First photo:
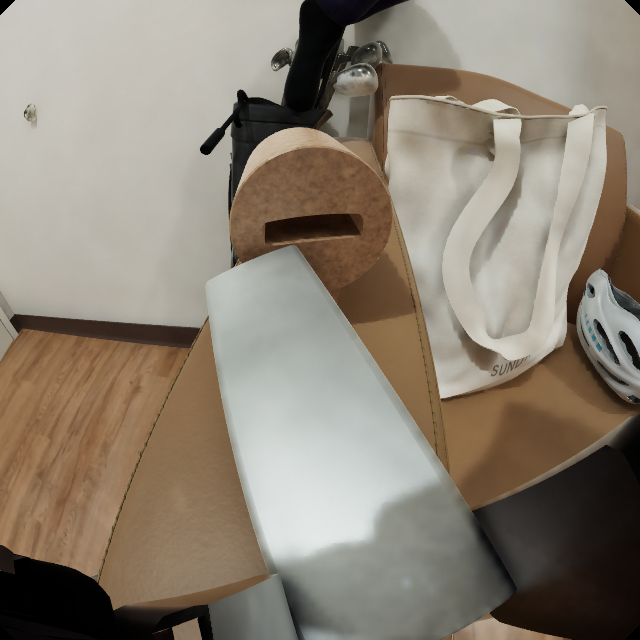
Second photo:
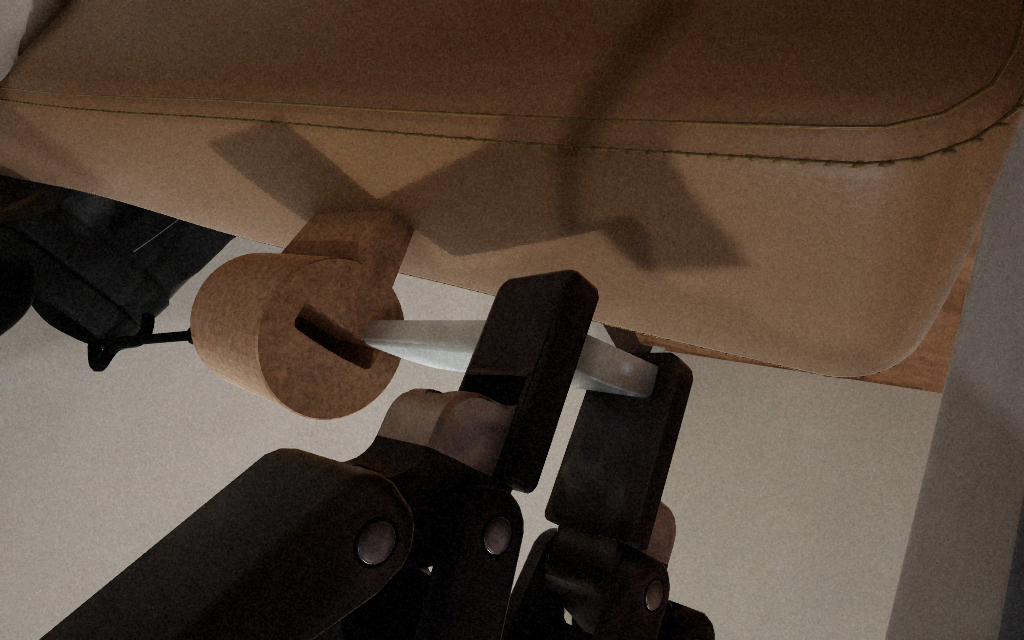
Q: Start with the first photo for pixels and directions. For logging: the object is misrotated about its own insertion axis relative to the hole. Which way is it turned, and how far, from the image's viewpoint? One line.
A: counterclockwise 10 degrees
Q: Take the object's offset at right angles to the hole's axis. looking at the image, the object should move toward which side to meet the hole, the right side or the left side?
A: the right side
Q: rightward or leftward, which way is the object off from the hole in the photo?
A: leftward
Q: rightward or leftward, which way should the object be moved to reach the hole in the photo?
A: rightward
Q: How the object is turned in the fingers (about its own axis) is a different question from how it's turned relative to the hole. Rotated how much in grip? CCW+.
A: +10°
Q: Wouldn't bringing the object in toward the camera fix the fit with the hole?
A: Yes
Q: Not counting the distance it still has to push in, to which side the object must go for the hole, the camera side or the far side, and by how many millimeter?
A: To the camera side, 8.7 mm.
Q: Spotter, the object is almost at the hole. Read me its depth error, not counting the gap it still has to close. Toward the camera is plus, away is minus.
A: -8.7 mm
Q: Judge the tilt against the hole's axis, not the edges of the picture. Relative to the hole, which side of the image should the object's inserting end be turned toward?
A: Right
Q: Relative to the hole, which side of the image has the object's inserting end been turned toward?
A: Left
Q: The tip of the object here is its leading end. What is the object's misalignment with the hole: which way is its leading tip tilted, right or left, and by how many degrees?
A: Left, 13 degrees
